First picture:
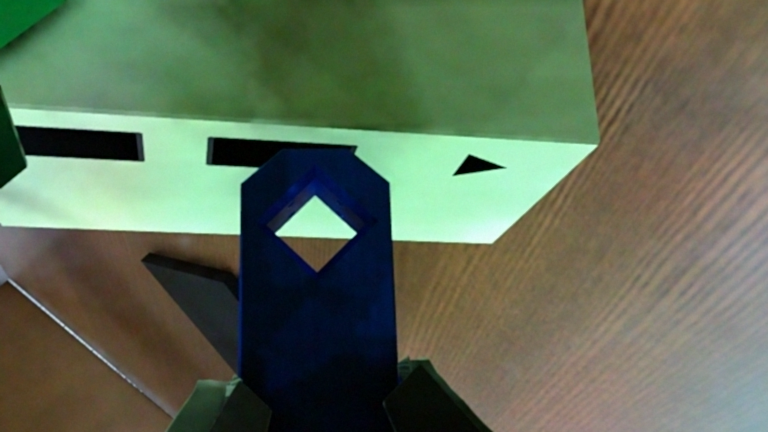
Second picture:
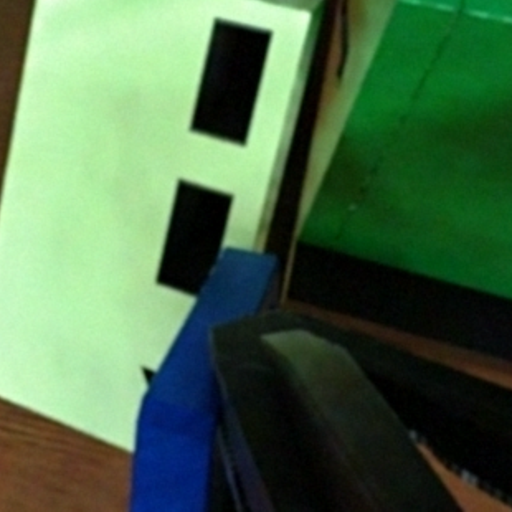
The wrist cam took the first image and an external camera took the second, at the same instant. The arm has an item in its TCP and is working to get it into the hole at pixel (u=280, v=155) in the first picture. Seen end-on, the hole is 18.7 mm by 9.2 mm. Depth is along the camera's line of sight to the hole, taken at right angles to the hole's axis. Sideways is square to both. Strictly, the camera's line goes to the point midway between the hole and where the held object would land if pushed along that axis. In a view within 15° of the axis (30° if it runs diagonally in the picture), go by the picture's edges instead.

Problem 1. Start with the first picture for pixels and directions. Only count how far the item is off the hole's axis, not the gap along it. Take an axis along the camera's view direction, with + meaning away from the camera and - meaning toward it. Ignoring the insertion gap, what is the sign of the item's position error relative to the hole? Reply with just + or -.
-
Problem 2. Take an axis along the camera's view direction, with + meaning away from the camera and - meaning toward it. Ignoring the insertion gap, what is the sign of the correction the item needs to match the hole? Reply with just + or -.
+
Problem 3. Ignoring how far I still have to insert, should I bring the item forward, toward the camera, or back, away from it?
I should bring it back.
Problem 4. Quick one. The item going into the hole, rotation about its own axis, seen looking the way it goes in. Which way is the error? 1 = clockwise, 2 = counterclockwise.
2
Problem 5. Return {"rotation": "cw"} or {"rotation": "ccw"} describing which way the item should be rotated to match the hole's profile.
{"rotation": "cw"}
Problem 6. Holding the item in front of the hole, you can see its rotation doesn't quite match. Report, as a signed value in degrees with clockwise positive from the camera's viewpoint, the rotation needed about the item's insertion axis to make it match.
+8 degrees
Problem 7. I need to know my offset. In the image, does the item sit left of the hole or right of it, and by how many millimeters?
Right of it, 4.5 mm
